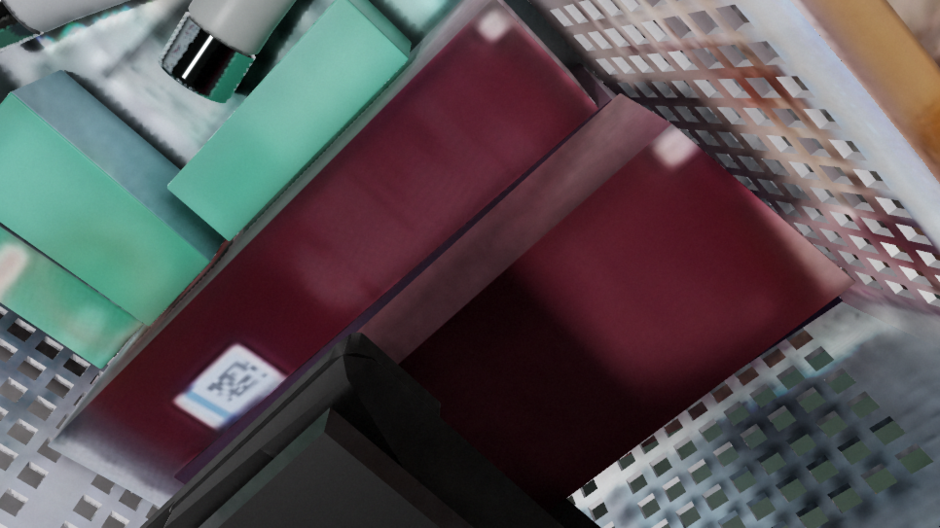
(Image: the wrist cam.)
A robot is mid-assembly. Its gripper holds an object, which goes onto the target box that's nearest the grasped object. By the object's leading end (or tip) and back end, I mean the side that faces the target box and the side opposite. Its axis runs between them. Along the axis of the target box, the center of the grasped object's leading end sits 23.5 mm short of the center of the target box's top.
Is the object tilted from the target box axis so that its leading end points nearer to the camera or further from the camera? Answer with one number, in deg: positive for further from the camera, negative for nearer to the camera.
7
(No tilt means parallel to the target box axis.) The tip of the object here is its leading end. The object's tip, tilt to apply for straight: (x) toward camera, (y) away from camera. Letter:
x
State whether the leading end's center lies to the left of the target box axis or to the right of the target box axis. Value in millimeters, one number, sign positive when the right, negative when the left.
-0.5
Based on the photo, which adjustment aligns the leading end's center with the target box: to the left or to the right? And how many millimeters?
0.5 mm right
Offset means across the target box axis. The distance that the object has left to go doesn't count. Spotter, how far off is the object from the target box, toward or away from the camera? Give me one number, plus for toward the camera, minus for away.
+5.4 mm
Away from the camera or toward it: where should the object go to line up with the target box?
Away from it
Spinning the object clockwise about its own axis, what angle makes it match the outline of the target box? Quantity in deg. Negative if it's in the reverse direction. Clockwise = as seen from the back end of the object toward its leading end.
1
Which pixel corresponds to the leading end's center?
[430, 380]
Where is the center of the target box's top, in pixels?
[431, 353]
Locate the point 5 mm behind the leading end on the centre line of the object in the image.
[429, 388]
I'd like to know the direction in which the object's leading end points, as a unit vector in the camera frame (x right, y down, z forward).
[0.00, -0.32, 0.95]
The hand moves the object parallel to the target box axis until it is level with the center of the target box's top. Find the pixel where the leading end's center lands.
[430, 340]
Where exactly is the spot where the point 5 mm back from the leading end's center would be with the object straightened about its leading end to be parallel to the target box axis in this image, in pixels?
[429, 389]
